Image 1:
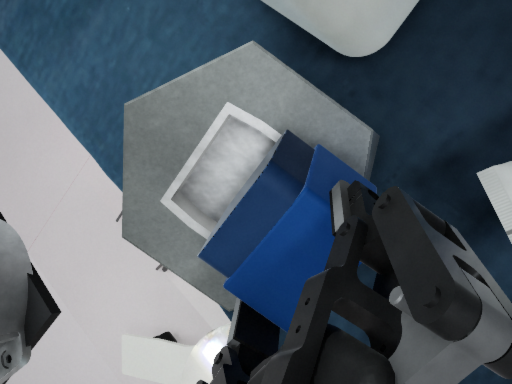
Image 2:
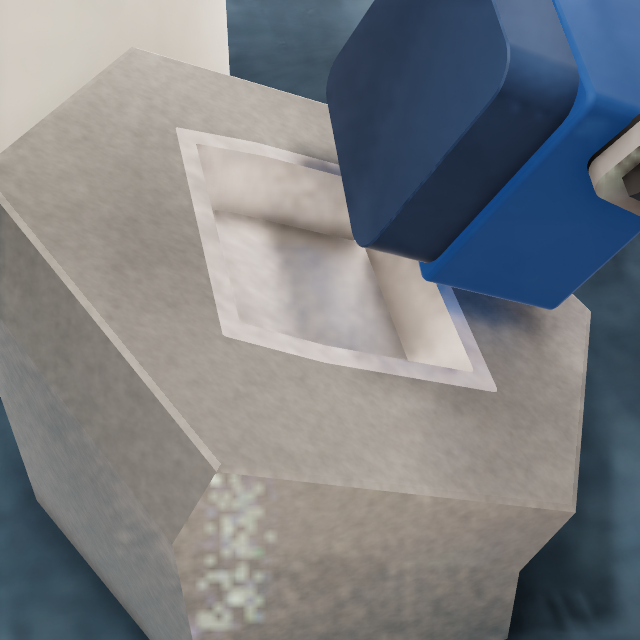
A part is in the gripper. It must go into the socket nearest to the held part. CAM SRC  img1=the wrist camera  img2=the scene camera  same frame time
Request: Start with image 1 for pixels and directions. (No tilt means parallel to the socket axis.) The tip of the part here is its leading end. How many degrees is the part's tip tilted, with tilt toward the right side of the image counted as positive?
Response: 3°

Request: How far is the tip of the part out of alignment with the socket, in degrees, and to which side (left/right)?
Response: 3 degrees, right

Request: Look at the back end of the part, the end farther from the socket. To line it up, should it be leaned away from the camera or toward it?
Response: Toward it

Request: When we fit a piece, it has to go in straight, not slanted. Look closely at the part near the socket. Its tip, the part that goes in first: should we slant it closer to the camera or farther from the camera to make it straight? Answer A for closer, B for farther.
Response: B

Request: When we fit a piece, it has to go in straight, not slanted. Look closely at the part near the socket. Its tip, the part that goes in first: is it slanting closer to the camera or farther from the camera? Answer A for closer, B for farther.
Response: A

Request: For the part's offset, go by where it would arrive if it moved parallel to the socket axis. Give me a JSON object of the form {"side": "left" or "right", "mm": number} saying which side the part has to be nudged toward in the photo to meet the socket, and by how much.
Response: {"side": "left", "mm": 33.2}

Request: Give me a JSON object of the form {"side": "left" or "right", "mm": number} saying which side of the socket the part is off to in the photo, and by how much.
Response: {"side": "right", "mm": 33.2}

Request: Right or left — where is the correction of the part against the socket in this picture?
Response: Left
